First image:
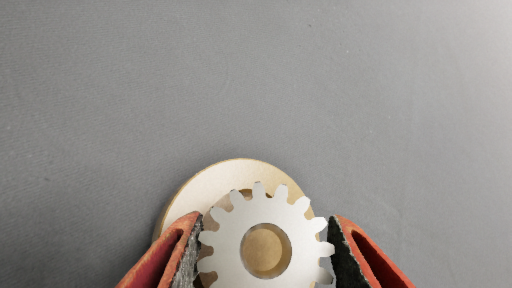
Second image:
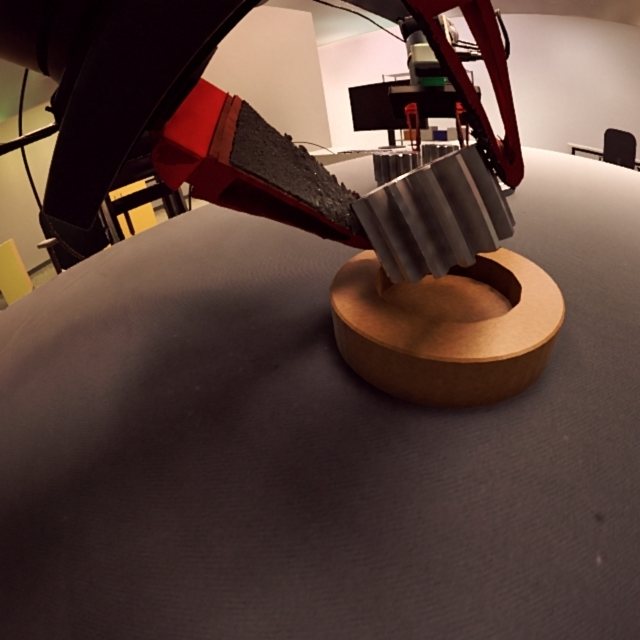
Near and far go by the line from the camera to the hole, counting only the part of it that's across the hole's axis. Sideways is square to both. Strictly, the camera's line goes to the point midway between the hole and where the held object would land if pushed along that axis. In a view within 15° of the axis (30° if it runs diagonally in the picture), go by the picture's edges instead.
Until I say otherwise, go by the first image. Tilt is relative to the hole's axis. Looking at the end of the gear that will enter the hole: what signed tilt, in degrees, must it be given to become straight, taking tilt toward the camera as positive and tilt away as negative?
26.3°
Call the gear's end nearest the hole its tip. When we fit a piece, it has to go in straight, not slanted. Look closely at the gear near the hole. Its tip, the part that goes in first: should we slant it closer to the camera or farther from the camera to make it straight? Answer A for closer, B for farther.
A
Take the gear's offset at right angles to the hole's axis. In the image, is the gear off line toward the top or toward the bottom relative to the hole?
Toward the bottom
